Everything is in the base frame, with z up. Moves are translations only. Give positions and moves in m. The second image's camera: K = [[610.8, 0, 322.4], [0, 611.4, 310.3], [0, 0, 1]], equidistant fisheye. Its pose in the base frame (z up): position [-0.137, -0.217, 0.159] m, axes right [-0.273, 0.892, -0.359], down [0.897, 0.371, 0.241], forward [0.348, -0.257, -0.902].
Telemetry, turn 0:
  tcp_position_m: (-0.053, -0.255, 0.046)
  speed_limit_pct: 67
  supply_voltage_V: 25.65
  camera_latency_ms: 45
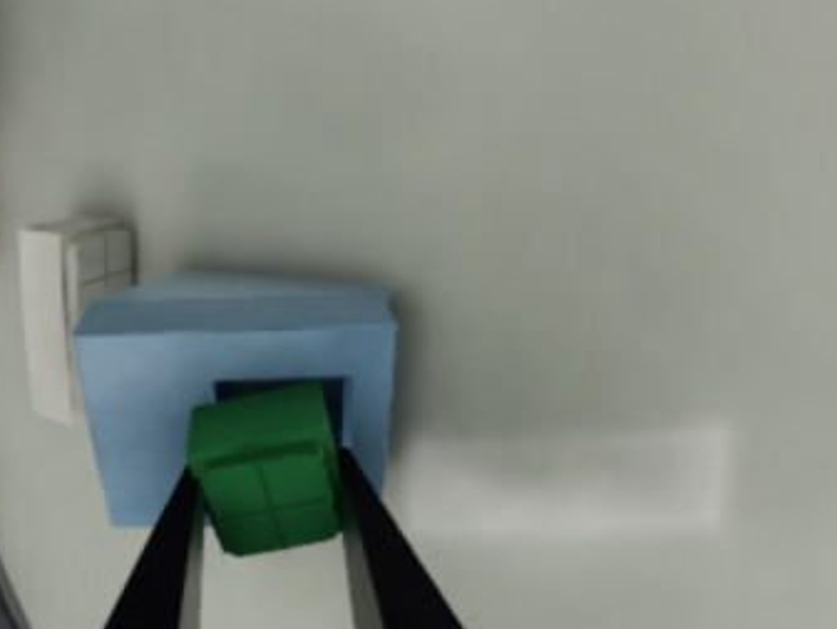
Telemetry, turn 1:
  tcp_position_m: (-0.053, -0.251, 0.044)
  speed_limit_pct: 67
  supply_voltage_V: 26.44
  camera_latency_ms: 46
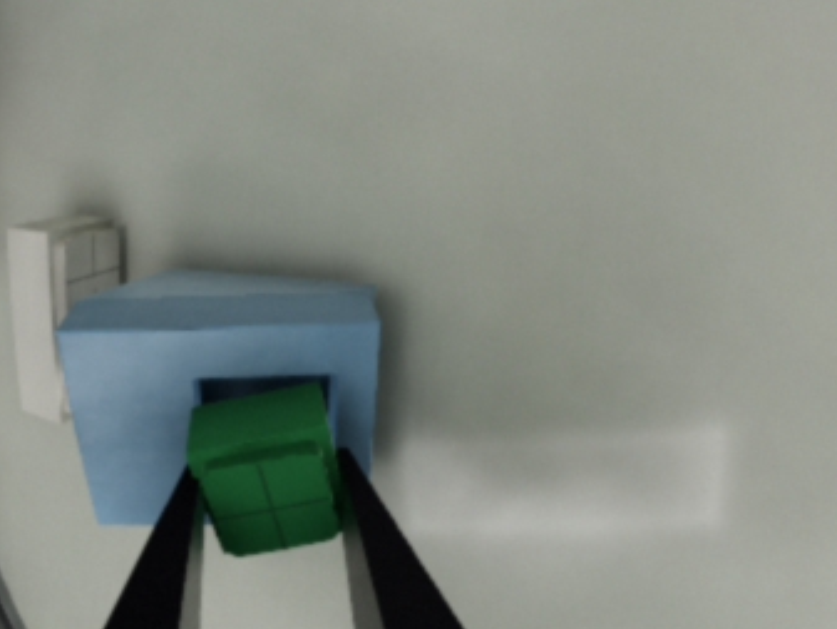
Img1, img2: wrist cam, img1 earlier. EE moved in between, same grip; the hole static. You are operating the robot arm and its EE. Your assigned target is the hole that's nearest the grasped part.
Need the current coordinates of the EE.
(-0.053, -0.251, 0.044)

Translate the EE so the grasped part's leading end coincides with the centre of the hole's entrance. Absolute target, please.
(-0.055, -0.253, 0.043)

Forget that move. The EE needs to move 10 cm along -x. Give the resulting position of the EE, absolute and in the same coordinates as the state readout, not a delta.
(-0.153, -0.251, 0.044)

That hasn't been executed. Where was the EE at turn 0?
(-0.053, -0.255, 0.046)

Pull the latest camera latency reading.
46 ms
